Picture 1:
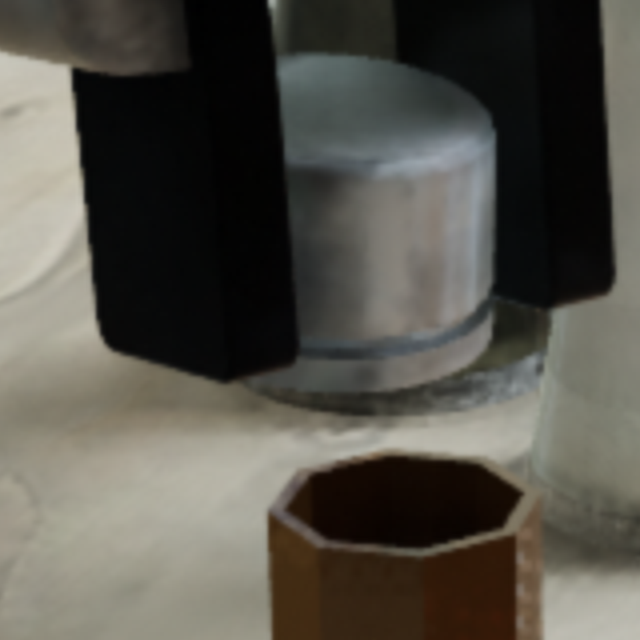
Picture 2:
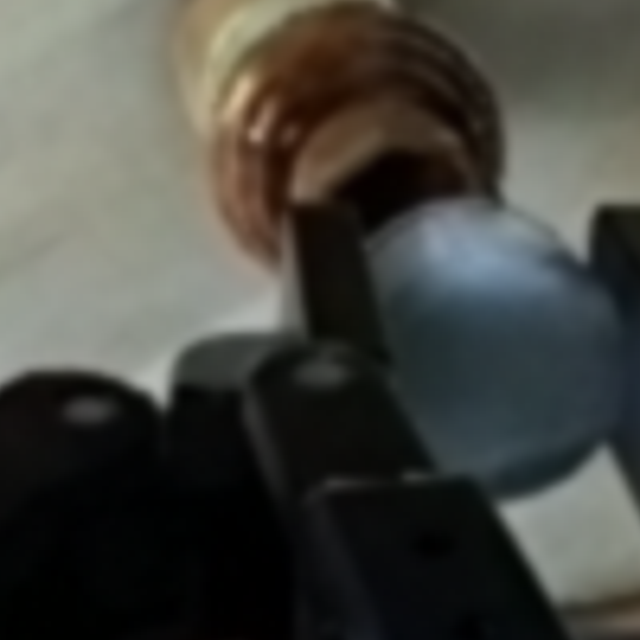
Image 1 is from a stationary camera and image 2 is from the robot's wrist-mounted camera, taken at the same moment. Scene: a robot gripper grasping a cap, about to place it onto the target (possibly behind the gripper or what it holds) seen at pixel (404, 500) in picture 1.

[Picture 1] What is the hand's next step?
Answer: Swing the cap's back end 5 degrees left and 4 degrees away from the camera, pivoting on its leading end. Shift the cap 6.7 mm right and 3.7 mm toward the camera. Then push it straight on.
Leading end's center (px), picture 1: [323, 321]
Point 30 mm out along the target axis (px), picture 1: [396, 178]
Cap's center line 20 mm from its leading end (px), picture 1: [337, 108]
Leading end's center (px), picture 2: [462, 330]
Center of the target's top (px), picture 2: [409, 233]
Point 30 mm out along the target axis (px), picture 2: [462, 313]
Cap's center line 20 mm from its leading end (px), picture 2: [498, 376]
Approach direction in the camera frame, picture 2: [-0.07, -0.19, 0.98]
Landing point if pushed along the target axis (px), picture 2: [434, 287]
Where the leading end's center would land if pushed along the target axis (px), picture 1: [328, 486]
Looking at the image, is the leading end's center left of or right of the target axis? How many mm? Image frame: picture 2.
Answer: Right, 3.2 mm
